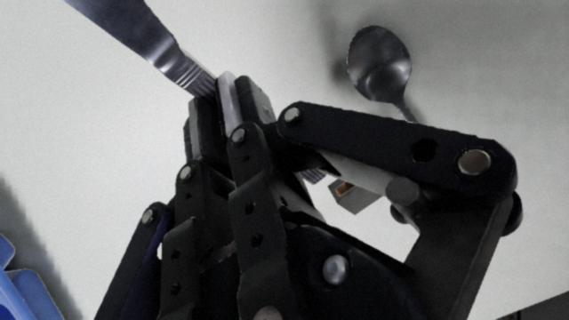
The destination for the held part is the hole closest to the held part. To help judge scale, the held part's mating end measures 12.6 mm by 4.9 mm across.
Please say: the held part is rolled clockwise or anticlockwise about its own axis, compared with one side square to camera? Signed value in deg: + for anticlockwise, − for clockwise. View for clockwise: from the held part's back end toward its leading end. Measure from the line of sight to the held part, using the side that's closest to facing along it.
-17
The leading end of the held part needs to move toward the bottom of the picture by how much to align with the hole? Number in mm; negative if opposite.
-3
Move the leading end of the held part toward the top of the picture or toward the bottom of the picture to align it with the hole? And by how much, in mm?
Up, 3 mm
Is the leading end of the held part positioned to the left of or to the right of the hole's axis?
Left
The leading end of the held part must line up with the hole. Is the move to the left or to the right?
Right
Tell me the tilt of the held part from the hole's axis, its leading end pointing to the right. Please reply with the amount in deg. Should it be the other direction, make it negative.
-1
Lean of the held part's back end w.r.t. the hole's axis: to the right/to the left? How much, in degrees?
Right, 1°
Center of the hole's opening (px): [346, 186]
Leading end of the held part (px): [319, 177]
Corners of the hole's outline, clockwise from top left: [335, 188], [351, 177], [356, 184], [340, 196]
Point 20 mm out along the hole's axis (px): [334, 177]
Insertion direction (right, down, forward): [0.54, 0.38, 0.75]
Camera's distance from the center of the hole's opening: 23.6 cm
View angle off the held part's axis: 35°
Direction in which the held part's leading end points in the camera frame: [0.53, 0.40, 0.75]
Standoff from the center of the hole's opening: 32 mm
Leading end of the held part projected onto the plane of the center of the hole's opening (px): [339, 192]
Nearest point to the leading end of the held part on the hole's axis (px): [326, 171]
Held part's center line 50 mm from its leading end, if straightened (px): [275, 146]
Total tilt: 1°
